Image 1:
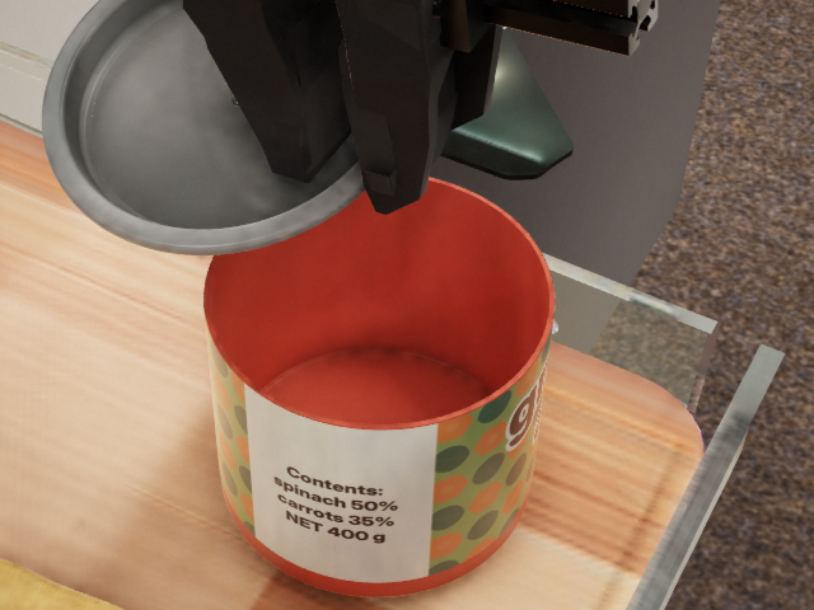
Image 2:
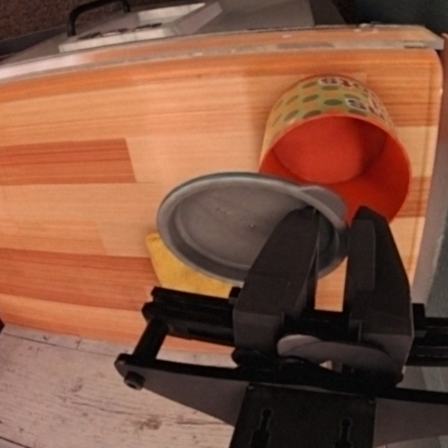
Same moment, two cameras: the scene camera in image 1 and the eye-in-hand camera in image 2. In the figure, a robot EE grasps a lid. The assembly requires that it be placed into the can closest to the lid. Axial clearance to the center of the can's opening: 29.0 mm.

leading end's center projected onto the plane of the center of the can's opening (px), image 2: (261,183)

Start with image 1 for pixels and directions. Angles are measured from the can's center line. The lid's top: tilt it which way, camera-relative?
Away from the camera.
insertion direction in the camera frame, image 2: [0.09, -0.49, 0.87]
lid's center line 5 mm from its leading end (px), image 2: (252,239)
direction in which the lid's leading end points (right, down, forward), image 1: [0.15, 0.49, 0.86]
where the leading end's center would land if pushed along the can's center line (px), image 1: (245,224)
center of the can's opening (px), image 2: (335,186)

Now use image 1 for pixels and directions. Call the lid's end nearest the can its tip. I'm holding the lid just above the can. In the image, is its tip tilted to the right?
Yes

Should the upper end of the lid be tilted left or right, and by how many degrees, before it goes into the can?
Right, 11 degrees

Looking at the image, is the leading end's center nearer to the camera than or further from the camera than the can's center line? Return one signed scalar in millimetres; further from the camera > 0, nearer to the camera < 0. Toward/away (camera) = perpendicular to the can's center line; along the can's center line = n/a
17.7
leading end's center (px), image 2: (254,227)
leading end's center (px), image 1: (237,106)

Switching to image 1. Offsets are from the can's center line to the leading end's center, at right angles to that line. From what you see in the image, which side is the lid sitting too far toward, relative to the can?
The left

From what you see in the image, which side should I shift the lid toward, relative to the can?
The right
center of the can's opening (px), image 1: (379,290)
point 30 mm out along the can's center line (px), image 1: (381,168)
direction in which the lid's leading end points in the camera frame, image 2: [0.11, -0.71, 0.69]
